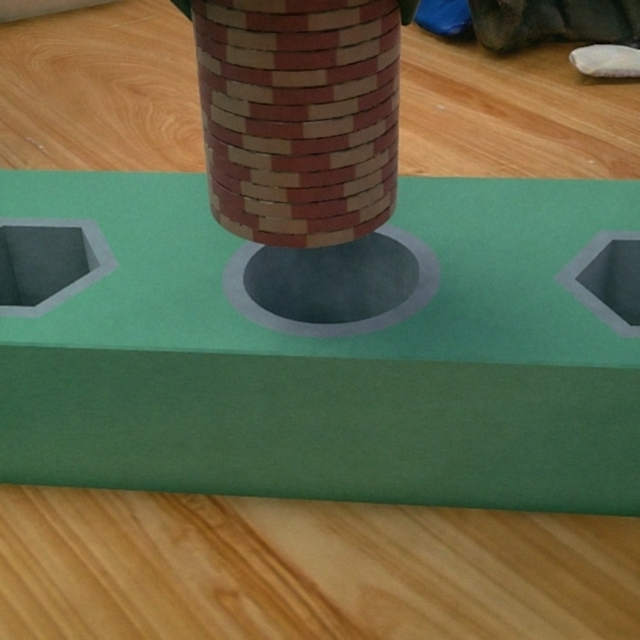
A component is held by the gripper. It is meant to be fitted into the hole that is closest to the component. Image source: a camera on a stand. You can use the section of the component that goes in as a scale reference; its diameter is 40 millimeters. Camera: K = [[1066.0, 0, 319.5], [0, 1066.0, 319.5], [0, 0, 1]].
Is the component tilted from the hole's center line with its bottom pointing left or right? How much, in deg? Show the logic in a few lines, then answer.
Bottom at [304, 200]
30 mm back along its center line: [298, 63]
If it were straight, that would be at [296, 63]
The difference has a component of 2.7 px right
At about 5.17 px/mm, that's 2.7 / 5.17 = 0.5 mm
Its top leans asin(0.5 / 30) = 1° that way, so its bottom points left
Final answer: Left, 1 deg
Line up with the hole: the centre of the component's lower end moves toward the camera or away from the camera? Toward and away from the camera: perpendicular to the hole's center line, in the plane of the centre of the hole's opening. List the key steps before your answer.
Bottom at [304, 200], hole at [331, 272]
Gap along the axis ≈ 22.2 mm
Pushed straight in, it lands at [309, 288]
Its miss has a component of 15.3 px toward the camera
Scale that way ≈ 2.44 px/mm
Offset = 15.3 / 2.44 = 6.3 mm
Final answer: Away
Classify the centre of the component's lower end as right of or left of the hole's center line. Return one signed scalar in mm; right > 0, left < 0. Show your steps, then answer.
Bottom at [304, 200], hole at [331, 272]
Gap along the axis ≈ 22.2 mm
Pushed straight in, it lands at [309, 288]
Its miss has a component of 23.1 px left
Scale that way ≈ 4.47 px/mm
Offset = 23.1 / 4.47 = 5.2 mm
Final answer: -5.2
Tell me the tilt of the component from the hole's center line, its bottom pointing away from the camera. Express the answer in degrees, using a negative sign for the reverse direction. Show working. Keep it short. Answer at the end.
If it were straight, the component would be seen about 61° from end-on
It's seen about 62° from end-on
Its top leans 62 - 61 = 1° away from the camera, so its bottom points toward the camera
Final answer: -1
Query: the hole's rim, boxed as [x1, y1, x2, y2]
[243, 226, 419, 324]
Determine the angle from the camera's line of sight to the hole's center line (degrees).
57 deg
